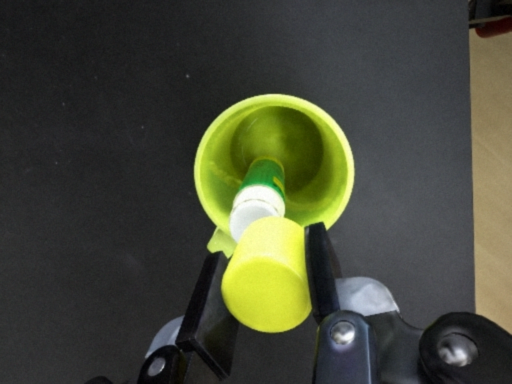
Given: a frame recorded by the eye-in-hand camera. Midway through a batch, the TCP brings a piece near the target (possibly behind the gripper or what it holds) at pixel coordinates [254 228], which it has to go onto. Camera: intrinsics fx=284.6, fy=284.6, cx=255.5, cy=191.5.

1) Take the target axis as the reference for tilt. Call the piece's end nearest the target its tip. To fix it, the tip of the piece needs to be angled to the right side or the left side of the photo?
It needs to be angled to the left side.

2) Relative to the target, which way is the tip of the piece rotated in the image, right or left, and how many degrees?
Right, 5 degrees

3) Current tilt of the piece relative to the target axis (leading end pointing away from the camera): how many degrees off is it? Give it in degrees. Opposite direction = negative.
-1
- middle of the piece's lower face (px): (275, 250)
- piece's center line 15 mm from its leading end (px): (271, 270)
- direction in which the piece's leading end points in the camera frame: [0.17, -0.31, 0.93]
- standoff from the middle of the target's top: 19 mm
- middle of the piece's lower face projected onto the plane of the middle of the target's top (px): (276, 229)
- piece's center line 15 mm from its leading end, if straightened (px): (274, 271)
